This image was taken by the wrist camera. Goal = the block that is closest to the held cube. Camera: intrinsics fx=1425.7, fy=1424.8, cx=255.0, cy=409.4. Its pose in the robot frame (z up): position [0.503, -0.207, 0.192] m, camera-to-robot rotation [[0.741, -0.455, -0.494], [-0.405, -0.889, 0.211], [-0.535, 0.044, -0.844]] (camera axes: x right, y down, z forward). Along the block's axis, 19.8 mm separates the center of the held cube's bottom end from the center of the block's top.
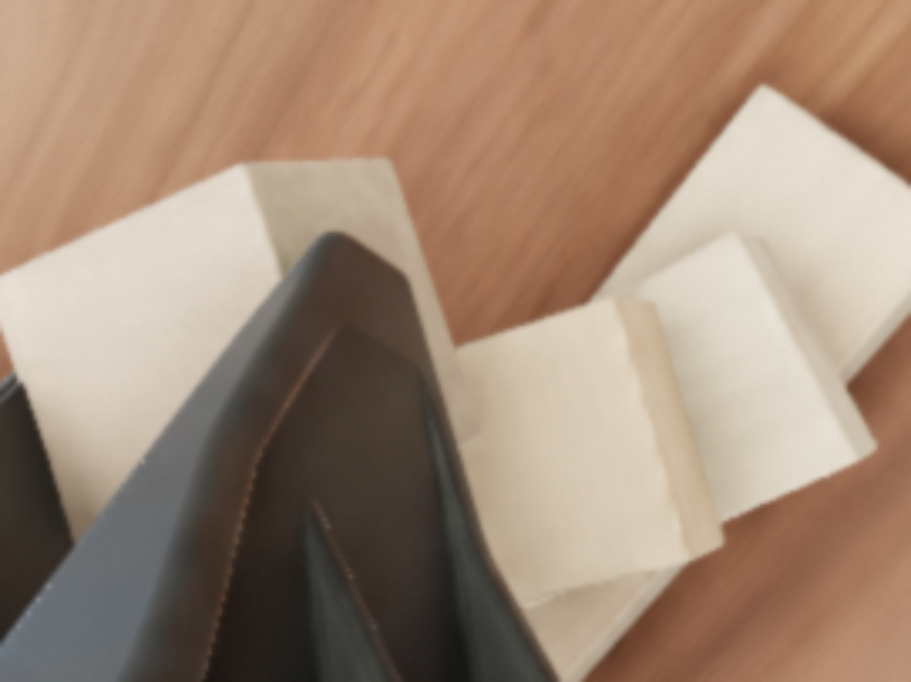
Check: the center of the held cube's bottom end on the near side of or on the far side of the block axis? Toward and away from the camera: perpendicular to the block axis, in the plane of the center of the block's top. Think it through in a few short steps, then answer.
Leading end at [312, 342], block at [526, 461]
Gap along the axis ≈ 19.8 mm
Pushed straight on, it lands at [398, 341]
Its miss has a component of 116.1 px to the far side
Scale that way ≈ 8.21 px/mm
Offset = 116.1 / 8.21 = 14.1 mm
Final answer: far side
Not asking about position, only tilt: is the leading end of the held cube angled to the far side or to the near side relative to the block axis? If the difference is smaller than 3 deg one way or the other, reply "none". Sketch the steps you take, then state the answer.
If it were straight, the held cube would be seen about 30° from end-on
It's seen about 29° from end-on
Its back end leans 30 - 29 = 1° to the near side, so its leading end points to the far side
Final answer: none
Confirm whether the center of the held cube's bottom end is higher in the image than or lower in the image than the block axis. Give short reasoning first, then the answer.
Leading end at [312, 342], block at [526, 461]
Gap along the axis ≈ 19.8 mm
Pushed straight on, it lands at [398, 341]
Its miss has a component of 131.5 px toward the top of the picture
Scale that way ≈ 8.91 px/mm
Offset = 131.5 / 8.91 = 14.8 mm
Final answer: higher
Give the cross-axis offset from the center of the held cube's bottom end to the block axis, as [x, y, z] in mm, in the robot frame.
[7.4, -19.0, 0.0]
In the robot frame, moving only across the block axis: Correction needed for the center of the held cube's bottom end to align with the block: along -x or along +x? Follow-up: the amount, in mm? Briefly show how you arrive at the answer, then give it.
Move toward the bottom of the picture ≈ 14.8 mm, along [-0.38, -0.92, 0.00]
Move to the far side ≈ -14.1 mm, along [-0.92, 0.38, 0.00]
x: 14.8 × -0.38 + -14.1 × -0.92 = 7.3 mm
Final answer: +x, 7.3 mm
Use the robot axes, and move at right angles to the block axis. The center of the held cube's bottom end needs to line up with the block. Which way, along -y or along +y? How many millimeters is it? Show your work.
Move toward the bottom of the picture ≈ 14.8 mm, along [-0.38, -0.92, 0.00]
Move to the far side ≈ -14.1 mm, along [-0.92, 0.38, 0.00]
y: 14.8 × -0.92 + -14.1 × 0.38 = -19.0 mm
Final answer: -y, 19.0 mm
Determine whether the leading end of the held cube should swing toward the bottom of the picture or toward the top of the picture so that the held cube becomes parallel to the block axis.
down
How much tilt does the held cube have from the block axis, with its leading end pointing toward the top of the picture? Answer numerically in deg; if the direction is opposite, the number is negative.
+8
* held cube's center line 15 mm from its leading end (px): [237, 363]
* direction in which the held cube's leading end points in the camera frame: [0.50, -0.17, 0.85]
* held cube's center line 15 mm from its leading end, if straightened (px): [232, 342]
